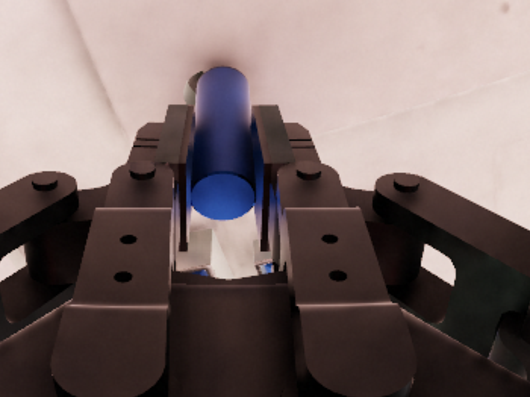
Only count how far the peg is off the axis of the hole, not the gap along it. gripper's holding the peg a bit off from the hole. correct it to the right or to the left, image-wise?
to the left
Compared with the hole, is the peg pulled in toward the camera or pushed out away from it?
Pulled in
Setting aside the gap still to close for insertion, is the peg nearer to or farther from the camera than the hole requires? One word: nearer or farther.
nearer
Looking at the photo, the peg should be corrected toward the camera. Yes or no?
No
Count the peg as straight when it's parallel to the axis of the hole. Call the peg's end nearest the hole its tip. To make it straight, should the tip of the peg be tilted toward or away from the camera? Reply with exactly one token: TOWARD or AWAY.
AWAY
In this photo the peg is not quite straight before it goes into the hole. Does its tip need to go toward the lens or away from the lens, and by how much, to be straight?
Away from the lens, 4°
